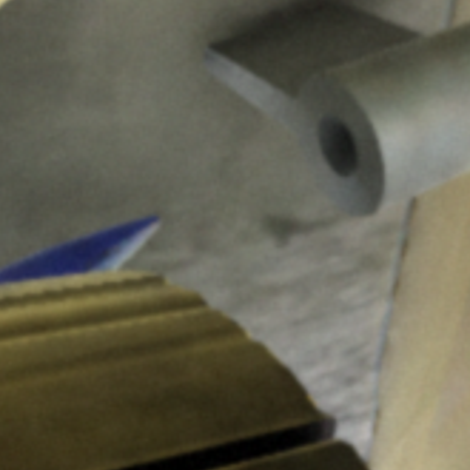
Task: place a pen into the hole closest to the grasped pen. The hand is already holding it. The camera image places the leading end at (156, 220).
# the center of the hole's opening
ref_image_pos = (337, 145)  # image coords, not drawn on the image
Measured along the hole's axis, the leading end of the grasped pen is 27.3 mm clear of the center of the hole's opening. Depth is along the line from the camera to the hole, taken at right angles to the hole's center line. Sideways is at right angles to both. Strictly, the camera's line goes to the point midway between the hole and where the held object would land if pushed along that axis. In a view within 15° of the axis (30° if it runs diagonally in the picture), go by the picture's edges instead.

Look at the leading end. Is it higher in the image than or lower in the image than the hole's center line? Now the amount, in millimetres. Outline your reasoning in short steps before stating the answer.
Leading end at (156, 220), hole at (337, 145)
Gap along the axis ≈ 27.3 mm
Pushed straight in, it lands at (337, 148)
Its miss has a component of 2.2 px toward the bottom of the picture
Scale that way ≈ 7.53 px/mm
Offset = 2.2 / 7.53 = 0.3 mm
Answer: 0.3 mm lower
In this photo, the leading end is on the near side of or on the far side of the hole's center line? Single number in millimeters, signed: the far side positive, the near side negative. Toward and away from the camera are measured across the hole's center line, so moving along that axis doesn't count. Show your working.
Leading end at (156, 220), hole at (337, 145)
Gap along the axis ≈ 27.3 mm
Pushed straight in, it lands at (337, 148)
Its miss has a component of 0.9 px to the far side
Scale that way ≈ 3.79 px/mm
Offset = 0.9 / 3.79 = 0.2 mm
Answer: 0.2
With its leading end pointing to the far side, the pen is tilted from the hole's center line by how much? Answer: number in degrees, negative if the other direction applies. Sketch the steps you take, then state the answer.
If it were straight, the pen would be seen about 71° from end-on
It's seen about 44° from end-on
Its tail end leans 71 - 44 = 27° to the near side, so its leading end points to the far side
Answer: 27
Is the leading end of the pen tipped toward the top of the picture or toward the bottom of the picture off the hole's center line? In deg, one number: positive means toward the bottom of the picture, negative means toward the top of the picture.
-6
